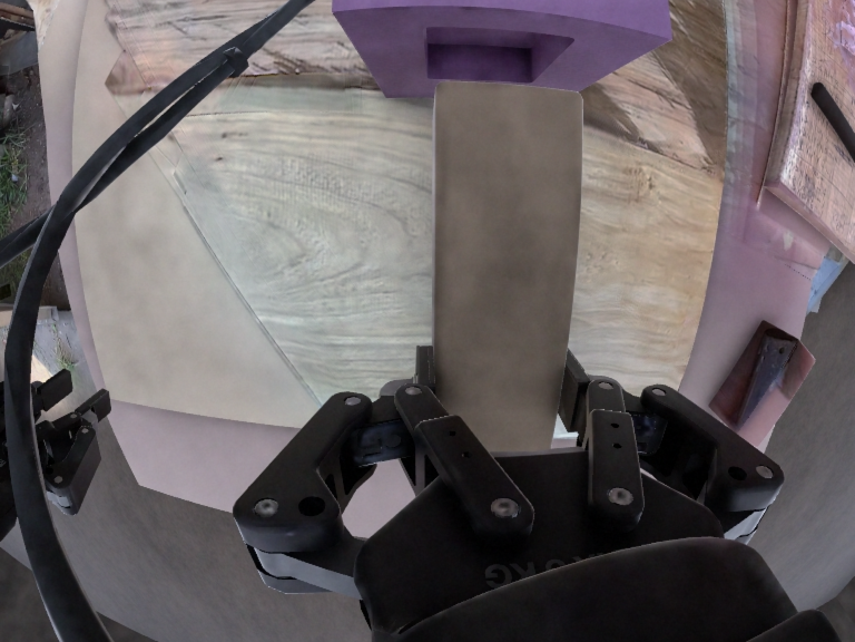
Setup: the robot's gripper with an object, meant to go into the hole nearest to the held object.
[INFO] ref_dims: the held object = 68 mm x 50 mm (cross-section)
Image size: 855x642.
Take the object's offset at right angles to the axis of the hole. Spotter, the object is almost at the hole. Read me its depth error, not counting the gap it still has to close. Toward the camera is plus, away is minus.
-2.7 mm

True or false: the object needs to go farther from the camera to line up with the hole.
False

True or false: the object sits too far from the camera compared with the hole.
True

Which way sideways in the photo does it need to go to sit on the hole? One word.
left
